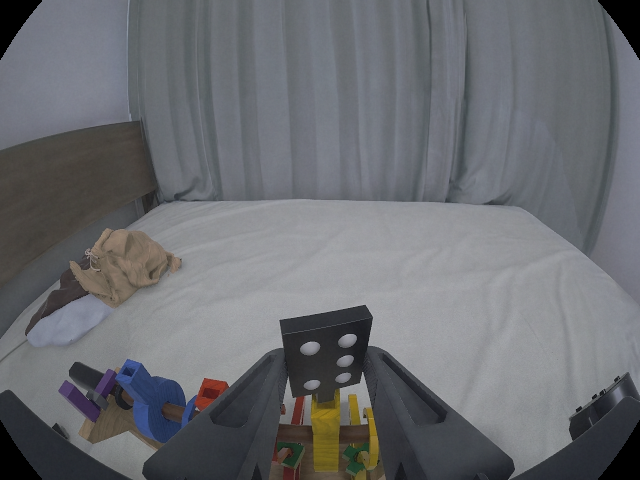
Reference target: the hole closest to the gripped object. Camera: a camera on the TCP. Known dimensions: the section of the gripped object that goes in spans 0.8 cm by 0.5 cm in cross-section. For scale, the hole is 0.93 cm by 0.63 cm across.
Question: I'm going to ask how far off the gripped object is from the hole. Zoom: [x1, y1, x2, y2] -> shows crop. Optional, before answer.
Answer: [280, 330, 380, 430]
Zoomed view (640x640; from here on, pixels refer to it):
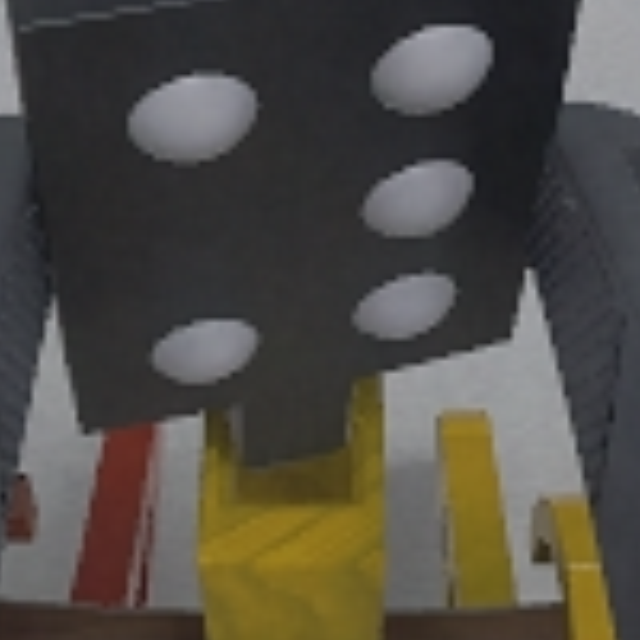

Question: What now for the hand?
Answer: Roll the gripped object 16 degrees clockwise, as seen from its upper end. Then slide it straight in.

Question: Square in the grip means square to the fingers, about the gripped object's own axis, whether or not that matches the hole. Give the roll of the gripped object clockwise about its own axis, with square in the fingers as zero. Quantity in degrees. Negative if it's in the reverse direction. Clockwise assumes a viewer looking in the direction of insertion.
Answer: -15

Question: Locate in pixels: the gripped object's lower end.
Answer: (287, 448)

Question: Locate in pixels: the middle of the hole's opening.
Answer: (292, 463)

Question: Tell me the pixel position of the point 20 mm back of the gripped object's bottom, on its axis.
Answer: (290, 316)

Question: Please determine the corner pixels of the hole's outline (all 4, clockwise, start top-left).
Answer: (228, 425), (358, 425), (359, 502), (225, 501)

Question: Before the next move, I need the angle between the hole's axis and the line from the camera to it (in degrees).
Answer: 27

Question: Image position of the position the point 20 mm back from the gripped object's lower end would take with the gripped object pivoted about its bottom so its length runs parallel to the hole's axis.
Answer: (281, 313)

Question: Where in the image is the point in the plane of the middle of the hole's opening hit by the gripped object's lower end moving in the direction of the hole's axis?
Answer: (287, 466)
